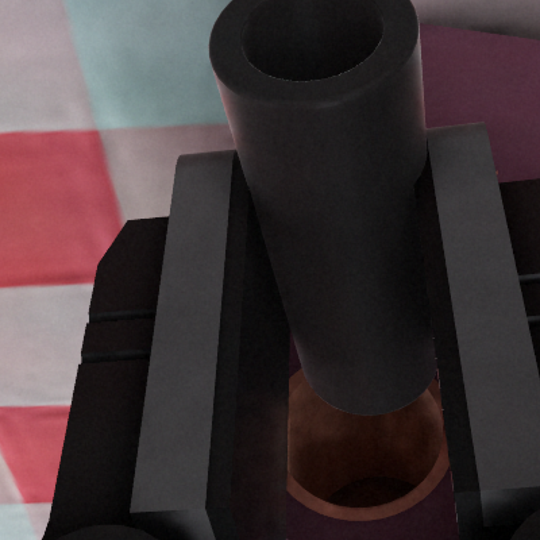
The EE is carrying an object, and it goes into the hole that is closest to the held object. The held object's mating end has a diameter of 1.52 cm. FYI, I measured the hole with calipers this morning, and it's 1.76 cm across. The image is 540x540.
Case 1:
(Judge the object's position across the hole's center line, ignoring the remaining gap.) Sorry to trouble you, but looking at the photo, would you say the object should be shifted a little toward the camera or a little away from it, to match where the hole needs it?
toward
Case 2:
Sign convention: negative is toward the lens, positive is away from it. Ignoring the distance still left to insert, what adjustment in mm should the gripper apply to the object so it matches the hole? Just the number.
-0.8
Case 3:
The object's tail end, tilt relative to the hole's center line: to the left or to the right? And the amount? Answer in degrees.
1 degree left
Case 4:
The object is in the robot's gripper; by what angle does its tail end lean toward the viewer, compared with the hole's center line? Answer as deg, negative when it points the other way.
1
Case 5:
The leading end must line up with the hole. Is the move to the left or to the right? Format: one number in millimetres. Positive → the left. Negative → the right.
2.4
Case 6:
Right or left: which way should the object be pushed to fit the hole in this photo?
It should be pushed to the left.
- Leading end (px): (370, 357)
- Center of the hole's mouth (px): (359, 429)
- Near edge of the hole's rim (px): (371, 507)
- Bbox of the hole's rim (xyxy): [278, 359, 442, 507]
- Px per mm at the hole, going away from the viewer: 8.4
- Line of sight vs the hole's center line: 31 degrees
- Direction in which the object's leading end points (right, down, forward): [0.18, 0.73, 0.66]
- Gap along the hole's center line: 11.7 mm
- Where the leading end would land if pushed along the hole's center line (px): (380, 420)
